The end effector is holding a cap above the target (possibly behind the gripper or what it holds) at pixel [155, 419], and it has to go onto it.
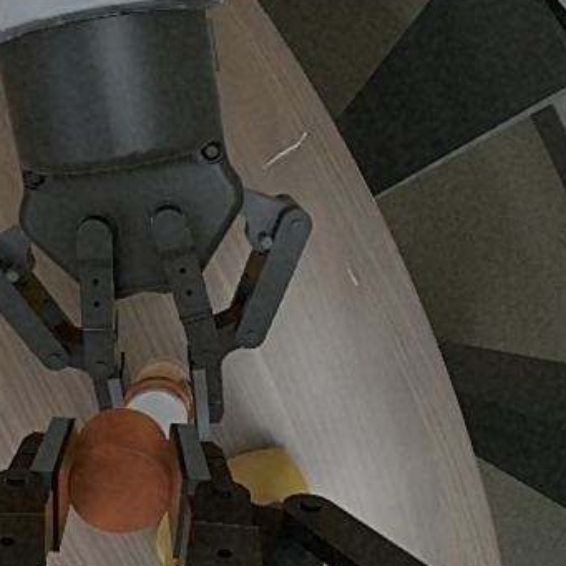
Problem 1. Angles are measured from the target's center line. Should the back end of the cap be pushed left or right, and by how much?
Left, 6°
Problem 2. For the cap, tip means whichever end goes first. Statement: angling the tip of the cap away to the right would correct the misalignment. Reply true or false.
true
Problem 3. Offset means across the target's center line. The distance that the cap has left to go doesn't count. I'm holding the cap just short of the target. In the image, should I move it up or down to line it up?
up
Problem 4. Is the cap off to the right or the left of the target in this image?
The left
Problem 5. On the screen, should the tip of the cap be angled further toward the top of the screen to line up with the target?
No
